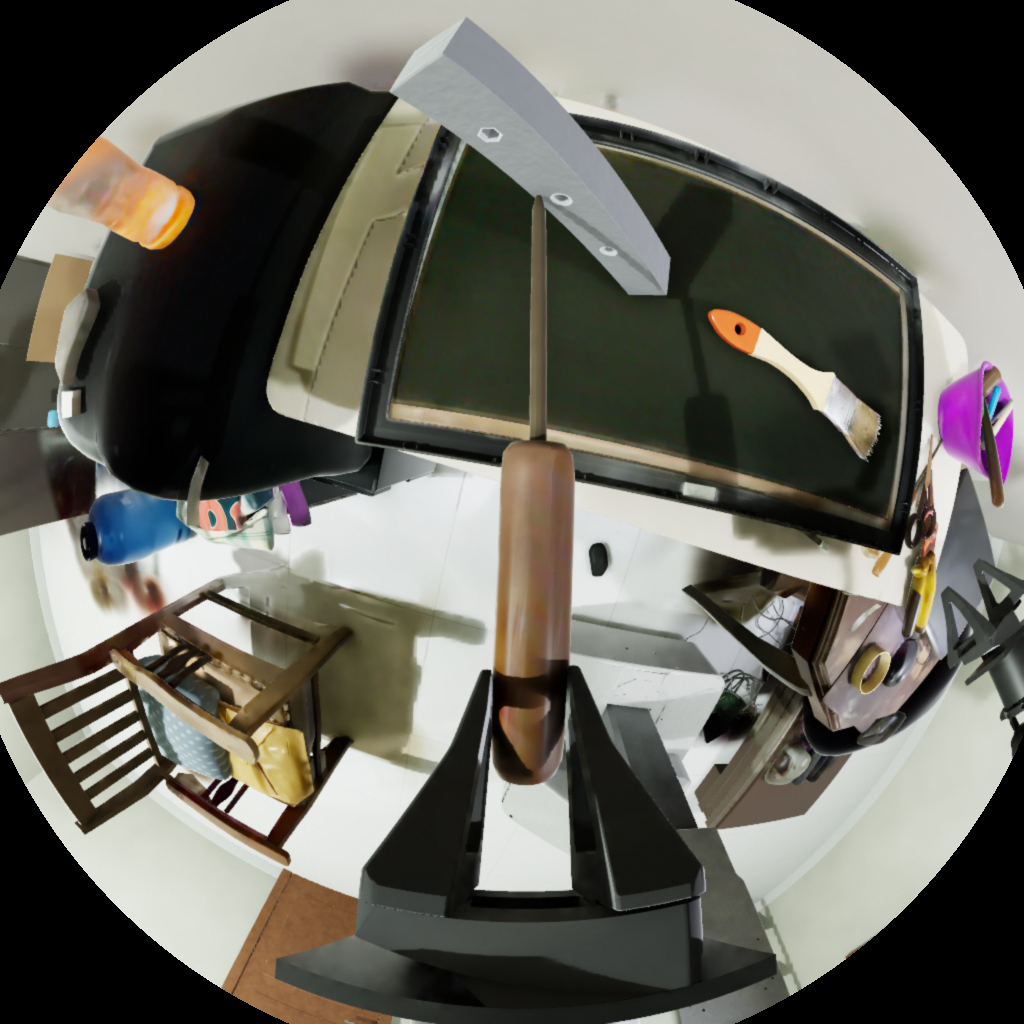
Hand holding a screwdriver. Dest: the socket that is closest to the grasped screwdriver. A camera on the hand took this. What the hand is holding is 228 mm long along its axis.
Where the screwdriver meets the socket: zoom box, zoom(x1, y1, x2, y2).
zoom(460, 140, 580, 260)
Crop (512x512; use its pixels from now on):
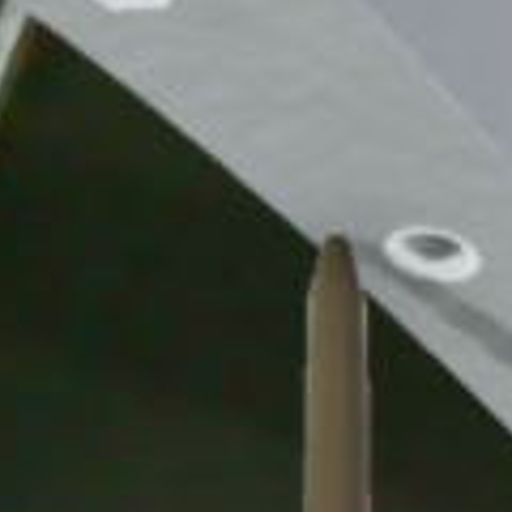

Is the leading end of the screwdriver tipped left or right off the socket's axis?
Left

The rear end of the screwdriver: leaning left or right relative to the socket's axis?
Right

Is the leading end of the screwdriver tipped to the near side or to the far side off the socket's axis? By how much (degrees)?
Far side, 10°

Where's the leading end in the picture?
[336, 242]

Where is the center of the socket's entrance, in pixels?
[432, 255]

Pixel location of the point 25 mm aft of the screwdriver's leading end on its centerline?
[337, 421]

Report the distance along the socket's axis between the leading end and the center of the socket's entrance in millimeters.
1.6 mm

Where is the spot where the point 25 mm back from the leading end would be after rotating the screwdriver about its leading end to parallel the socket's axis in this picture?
[291, 440]

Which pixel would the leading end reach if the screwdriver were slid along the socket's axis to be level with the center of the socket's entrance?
[338, 230]

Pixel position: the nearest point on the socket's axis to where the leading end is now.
[430, 266]
